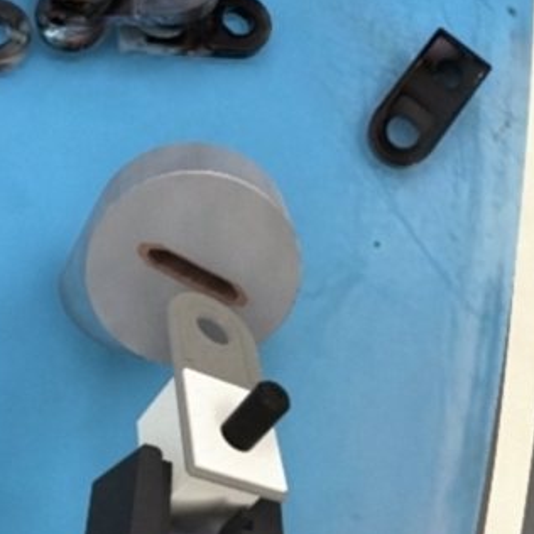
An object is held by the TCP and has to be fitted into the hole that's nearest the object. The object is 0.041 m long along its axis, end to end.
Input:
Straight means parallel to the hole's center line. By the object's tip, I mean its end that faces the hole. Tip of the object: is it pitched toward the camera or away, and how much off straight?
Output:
Toward, 14°
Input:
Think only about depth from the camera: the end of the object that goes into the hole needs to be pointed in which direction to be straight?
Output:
Away from the camera
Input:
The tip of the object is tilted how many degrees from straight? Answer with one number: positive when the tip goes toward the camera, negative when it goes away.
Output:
+14°
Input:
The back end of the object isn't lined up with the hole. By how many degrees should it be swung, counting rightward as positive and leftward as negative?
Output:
-2°
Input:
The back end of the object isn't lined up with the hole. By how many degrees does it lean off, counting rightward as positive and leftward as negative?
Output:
+2°
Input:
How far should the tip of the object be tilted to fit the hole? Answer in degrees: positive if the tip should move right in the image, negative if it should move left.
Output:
+2°
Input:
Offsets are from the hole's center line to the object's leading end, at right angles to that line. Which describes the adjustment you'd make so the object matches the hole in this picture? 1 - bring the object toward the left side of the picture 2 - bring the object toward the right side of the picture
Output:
1
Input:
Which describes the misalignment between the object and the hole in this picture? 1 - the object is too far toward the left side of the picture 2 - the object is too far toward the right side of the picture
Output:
2
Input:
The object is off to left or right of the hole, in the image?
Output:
Right
